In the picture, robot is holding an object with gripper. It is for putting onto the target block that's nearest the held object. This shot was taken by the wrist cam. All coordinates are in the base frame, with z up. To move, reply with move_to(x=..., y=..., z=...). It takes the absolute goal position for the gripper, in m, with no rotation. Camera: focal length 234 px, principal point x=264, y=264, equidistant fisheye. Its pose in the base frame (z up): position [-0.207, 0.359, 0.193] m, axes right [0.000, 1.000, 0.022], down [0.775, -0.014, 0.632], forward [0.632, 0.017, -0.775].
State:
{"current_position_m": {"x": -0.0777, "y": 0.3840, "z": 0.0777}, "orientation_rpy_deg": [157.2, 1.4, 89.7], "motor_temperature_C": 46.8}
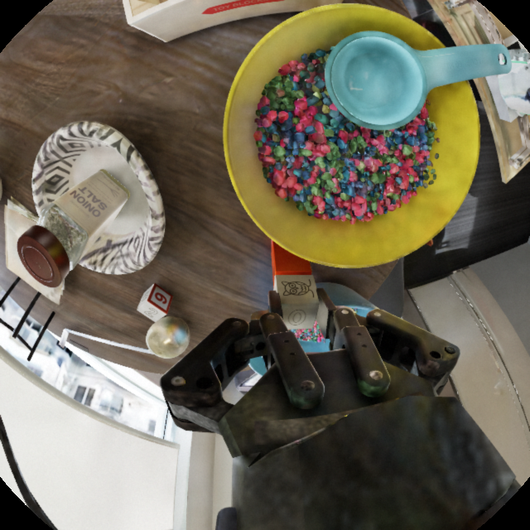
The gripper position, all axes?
{"x": -0.0777, "y": 0.3840, "z": 0.0777}

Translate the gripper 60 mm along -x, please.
move_to(x=-0.1377, y=0.3840, z=0.0777)
